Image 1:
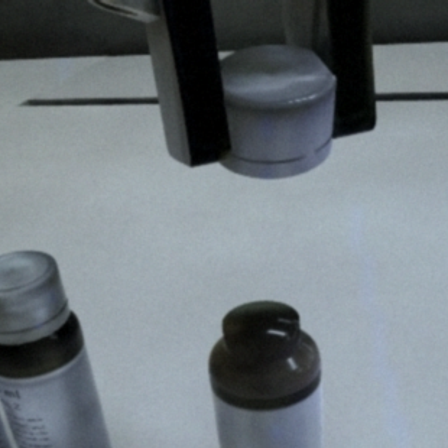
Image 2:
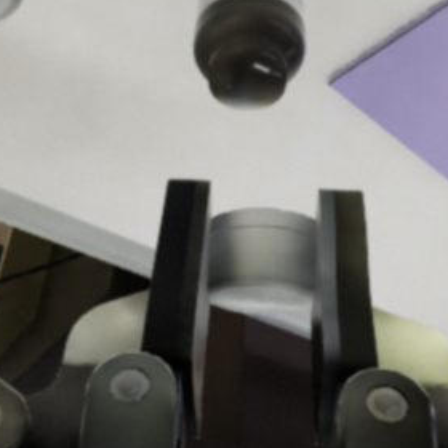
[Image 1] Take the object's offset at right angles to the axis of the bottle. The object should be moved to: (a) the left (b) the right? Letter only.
a
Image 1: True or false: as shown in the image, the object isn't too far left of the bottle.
True
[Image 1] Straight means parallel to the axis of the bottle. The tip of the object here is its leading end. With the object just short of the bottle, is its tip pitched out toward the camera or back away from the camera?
Back away from the camera
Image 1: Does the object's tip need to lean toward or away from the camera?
It needs to lean toward the camera.
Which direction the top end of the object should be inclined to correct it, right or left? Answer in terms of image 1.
It should be inclined to the left.
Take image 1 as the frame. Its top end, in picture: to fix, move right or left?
left
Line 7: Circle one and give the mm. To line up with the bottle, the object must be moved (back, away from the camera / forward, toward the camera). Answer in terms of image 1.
Forward, toward the camera, 1 mm
